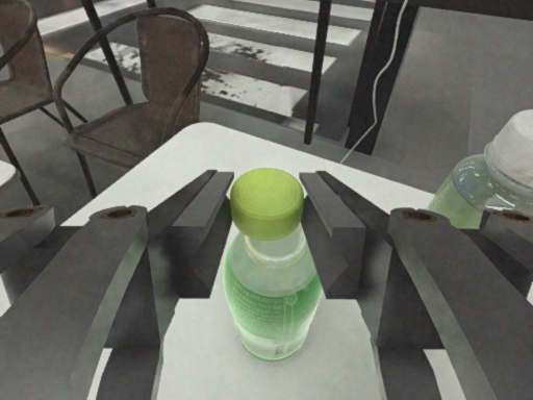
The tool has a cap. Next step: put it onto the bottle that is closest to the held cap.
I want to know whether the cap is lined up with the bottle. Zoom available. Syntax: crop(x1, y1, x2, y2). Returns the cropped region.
crop(180, 160, 330, 310)
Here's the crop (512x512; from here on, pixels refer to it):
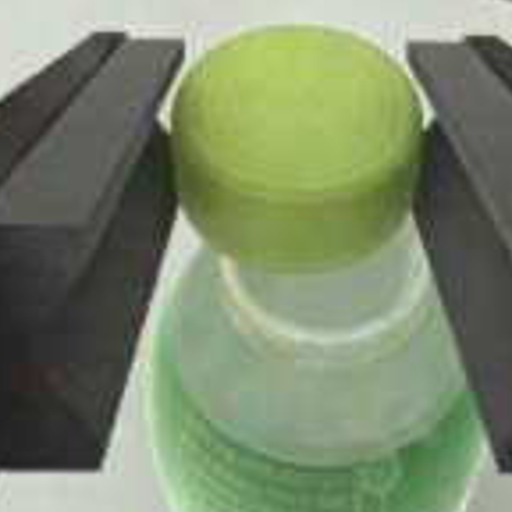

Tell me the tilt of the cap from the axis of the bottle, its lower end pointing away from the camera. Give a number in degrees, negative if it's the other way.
-2

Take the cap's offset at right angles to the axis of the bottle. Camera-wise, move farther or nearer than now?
Farther

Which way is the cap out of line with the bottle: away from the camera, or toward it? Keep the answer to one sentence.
It is out of line toward the camera.

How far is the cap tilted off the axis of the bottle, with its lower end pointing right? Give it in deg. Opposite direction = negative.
0
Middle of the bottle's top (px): (327, 203)
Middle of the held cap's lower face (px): (296, 174)
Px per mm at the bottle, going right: 7.4
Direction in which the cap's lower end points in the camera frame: [0.00, 0.68, 0.73]
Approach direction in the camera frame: [0.00, 0.66, 0.75]

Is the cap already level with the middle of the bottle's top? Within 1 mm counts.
No
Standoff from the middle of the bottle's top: 9 mm
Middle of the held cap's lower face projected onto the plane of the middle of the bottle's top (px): (296, 215)
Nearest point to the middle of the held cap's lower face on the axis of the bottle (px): (328, 162)
